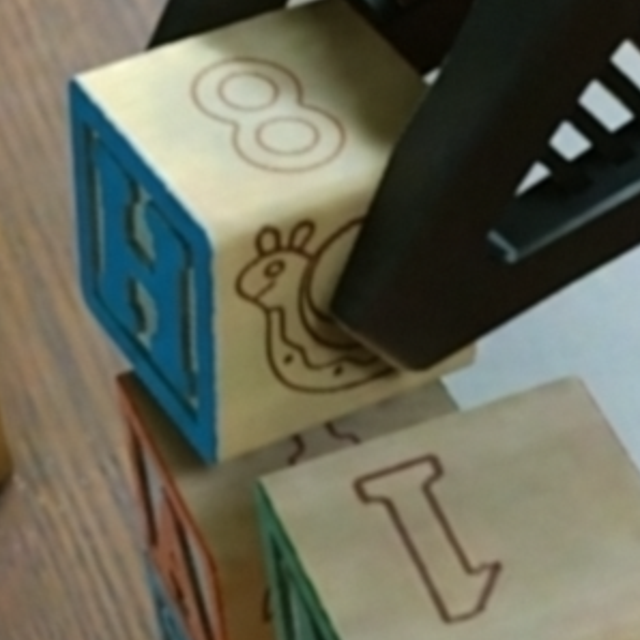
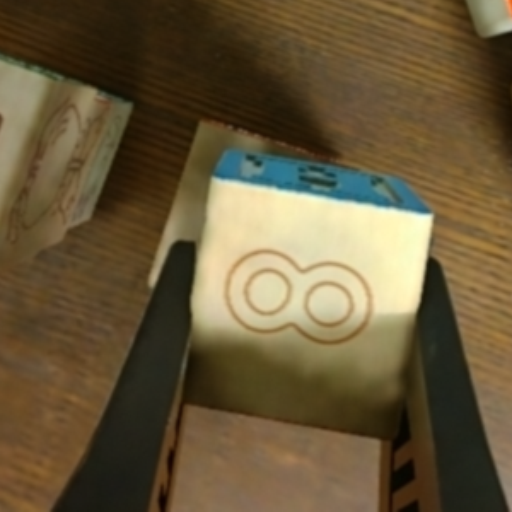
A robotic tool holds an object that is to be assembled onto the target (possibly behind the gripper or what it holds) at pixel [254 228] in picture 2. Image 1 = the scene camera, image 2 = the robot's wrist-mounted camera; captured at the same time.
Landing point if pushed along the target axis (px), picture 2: (298,249)
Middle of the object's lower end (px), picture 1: (275,337)
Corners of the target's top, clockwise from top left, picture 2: (201,117), (362,169), (310,344), (145,289)
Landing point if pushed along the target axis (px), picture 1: (278,358)
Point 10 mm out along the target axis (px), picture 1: (288,342)
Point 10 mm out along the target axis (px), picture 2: (253,235)
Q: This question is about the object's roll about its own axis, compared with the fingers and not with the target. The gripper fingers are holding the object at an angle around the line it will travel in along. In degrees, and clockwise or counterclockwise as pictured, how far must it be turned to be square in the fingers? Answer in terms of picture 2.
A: 5 degrees, counterclockwise
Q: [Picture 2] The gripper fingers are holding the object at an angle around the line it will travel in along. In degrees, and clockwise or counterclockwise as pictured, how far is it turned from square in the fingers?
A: 5 degrees, clockwise
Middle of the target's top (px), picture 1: (298,412)
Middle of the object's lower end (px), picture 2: (299,252)
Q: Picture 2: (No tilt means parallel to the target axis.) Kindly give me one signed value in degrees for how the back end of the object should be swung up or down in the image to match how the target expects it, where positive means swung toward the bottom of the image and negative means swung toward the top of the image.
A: -6°
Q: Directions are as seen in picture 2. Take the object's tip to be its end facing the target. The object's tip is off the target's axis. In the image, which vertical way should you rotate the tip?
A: Down
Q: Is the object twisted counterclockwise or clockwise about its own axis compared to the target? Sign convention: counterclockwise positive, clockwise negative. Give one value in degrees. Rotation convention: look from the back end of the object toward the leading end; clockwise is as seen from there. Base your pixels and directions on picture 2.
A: 8
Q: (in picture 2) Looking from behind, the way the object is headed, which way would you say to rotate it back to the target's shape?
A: Clockwise.
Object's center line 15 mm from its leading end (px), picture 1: (274,222)
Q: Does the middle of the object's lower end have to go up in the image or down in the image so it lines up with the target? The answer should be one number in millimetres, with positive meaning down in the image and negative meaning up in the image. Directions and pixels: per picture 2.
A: -3.5
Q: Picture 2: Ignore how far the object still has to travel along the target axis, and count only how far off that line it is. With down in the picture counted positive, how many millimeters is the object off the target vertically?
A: 3.5 mm
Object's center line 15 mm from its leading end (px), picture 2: (301,277)
